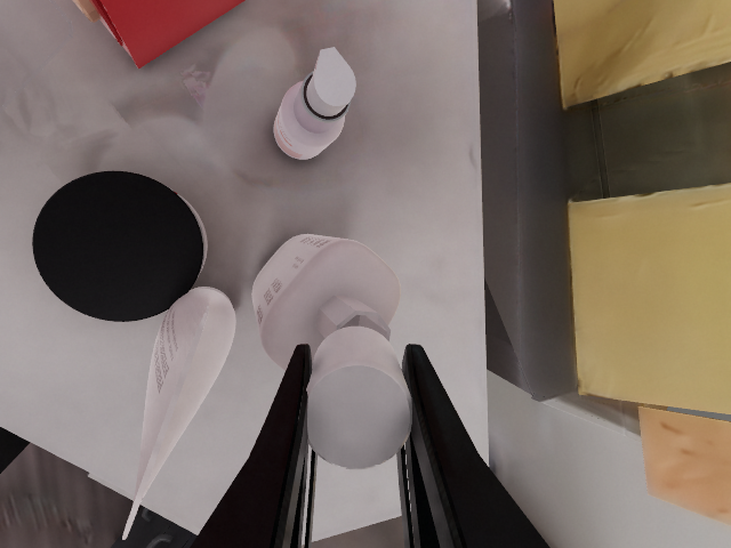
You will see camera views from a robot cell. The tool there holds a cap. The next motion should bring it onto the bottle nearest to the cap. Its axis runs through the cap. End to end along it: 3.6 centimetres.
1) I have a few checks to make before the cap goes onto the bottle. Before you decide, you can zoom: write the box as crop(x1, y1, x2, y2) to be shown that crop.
crop(230, 280, 460, 510)
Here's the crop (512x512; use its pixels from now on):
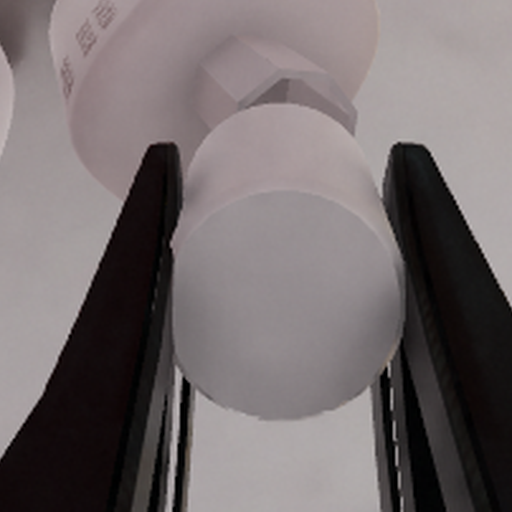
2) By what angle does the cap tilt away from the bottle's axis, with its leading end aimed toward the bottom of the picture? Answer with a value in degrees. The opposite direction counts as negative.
3
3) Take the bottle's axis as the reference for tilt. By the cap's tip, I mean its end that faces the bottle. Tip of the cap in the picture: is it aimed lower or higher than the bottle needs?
lower
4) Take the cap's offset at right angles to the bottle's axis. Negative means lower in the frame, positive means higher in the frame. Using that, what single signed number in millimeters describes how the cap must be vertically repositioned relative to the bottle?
+4.7 mm
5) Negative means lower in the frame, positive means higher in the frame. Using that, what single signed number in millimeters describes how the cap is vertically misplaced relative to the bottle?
-4.7 mm
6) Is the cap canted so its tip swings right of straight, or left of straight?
Right
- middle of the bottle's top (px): (295, 133)
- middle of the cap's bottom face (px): (279, 196)
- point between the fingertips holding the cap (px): (279, 182)
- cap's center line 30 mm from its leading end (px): (282, 281)
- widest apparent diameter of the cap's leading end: 190 px
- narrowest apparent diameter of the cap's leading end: 184 px
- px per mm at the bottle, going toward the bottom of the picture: 6.4
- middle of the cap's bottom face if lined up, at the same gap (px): (323, 158)
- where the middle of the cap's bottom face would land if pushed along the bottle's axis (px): (255, 167)
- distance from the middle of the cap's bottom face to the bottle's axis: 7.9 mm
